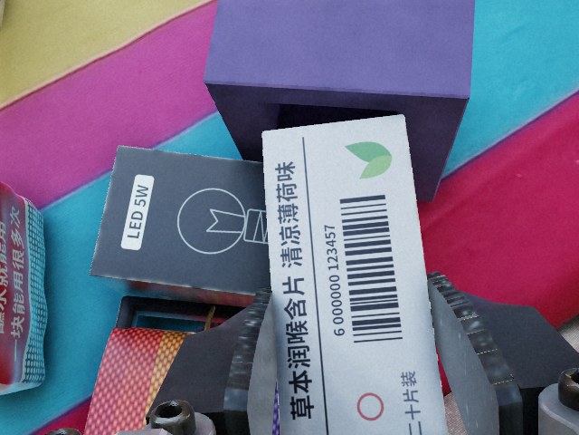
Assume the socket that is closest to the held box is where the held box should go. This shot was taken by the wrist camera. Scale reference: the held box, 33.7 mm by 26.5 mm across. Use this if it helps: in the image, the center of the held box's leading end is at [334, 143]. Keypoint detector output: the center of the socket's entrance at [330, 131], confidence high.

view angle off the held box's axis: 66°
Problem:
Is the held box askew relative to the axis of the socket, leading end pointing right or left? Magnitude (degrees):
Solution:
12° left
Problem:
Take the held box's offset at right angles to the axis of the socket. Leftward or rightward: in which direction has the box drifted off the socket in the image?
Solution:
Rightward
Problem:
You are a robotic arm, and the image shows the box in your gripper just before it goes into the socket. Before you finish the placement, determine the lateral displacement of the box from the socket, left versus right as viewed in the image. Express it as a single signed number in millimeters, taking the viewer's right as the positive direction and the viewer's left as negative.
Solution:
+2 mm
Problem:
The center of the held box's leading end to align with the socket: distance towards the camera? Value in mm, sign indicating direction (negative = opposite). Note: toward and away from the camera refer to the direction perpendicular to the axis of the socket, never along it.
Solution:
-6
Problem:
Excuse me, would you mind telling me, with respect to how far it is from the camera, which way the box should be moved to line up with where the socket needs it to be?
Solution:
Farther from the camera
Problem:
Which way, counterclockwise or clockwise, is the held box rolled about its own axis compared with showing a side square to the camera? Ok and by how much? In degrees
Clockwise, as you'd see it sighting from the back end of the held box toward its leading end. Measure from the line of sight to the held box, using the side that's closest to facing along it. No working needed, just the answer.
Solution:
1° counterclockwise
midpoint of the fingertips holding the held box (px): [349, 302]
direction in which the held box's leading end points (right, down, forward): [-0.07, -0.95, 0.29]
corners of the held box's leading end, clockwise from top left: [261, 129], [404, 112], [398, 155], [277, 169]
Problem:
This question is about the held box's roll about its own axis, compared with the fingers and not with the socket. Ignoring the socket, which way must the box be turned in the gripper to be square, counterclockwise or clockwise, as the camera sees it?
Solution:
It must be turned clockwise in the gripper.
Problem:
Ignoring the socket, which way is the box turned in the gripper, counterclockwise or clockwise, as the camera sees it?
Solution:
It's turned counterclockwise in the gripper.
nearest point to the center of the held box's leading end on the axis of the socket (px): [327, 152]
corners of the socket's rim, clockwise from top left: [256, 101], [400, 110], [394, 157], [273, 148]
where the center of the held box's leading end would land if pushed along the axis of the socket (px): [337, 122]
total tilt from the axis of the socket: 12°
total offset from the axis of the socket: 6 mm
